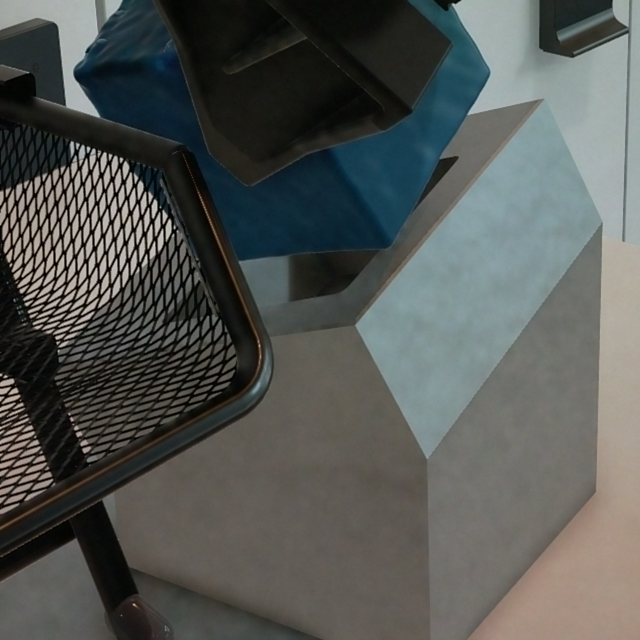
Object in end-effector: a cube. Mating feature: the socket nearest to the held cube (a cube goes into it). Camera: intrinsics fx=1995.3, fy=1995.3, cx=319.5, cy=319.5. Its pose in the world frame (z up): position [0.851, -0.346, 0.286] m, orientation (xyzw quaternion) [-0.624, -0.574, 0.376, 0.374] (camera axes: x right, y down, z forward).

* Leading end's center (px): [344, 168]
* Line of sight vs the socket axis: 70.1°
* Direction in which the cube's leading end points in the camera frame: [0.48, 0.67, 0.57]
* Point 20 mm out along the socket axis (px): [273, 170]
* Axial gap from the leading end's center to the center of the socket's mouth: 17.5 mm
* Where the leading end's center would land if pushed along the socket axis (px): [377, 230]
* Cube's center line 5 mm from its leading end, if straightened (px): [335, 150]

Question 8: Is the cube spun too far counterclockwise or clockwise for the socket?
Clockwise

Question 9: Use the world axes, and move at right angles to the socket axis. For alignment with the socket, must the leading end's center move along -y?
Yes

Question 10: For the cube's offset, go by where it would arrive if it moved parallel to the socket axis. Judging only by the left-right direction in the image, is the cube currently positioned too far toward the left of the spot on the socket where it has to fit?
No

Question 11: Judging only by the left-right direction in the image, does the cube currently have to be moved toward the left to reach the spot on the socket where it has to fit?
Yes

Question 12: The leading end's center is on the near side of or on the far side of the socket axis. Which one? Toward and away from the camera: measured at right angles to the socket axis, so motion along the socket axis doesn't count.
Near side

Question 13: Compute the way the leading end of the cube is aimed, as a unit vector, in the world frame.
[-0.19, 0.45, -0.87]

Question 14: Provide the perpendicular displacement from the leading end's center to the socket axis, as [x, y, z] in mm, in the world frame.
[-14.9, -15.5, -7.6]

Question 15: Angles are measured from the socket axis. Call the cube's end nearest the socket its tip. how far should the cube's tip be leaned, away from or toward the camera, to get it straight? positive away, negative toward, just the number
-13.1°

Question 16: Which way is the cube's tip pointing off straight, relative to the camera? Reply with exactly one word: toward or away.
away

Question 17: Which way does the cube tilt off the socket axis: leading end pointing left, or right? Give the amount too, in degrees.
Right, 5.2°

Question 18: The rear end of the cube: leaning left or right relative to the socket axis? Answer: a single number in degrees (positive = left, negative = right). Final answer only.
5.2

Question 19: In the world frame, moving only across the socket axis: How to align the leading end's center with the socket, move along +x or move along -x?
-x
